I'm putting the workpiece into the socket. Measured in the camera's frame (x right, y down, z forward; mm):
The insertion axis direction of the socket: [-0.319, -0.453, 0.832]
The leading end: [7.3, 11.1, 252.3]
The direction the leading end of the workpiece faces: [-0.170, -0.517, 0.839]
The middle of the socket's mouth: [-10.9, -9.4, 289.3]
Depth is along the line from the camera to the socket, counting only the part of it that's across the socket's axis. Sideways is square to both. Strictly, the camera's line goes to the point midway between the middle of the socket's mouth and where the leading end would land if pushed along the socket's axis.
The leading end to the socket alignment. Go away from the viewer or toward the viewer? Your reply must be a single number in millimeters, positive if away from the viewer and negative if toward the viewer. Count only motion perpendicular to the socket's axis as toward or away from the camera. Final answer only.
-2
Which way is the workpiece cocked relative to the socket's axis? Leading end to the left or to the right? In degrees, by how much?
9.1 degrees right
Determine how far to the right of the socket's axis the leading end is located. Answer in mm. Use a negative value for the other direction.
3
